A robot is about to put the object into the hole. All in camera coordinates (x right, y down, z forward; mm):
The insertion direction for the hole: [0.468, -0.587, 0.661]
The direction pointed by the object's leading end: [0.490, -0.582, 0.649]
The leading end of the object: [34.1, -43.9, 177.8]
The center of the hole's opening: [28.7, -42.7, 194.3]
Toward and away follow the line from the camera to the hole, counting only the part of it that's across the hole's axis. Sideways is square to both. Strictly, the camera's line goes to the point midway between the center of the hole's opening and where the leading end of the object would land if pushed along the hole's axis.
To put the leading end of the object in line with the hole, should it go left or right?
left
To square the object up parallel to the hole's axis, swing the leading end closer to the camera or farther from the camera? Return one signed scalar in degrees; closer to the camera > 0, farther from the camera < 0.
-1
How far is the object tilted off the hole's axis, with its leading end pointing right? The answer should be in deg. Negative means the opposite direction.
1
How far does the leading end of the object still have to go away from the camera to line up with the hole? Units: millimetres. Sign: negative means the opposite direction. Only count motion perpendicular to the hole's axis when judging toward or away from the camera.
15.3
